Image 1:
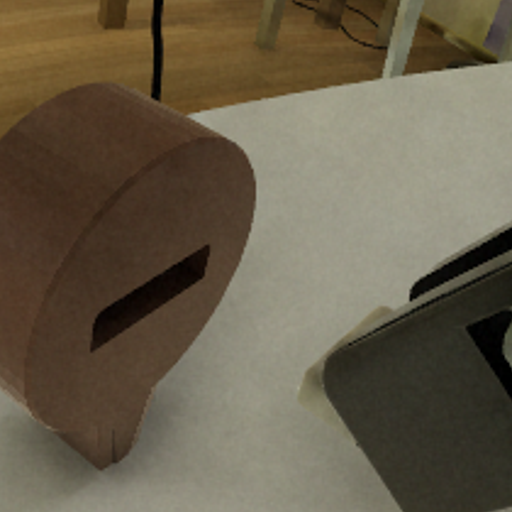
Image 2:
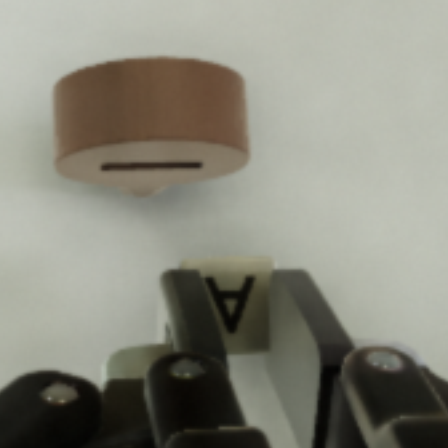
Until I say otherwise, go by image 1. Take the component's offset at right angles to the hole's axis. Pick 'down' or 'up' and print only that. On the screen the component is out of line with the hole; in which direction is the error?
up

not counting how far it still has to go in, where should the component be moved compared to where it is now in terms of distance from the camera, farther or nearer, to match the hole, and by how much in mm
nearer, 13.2 mm
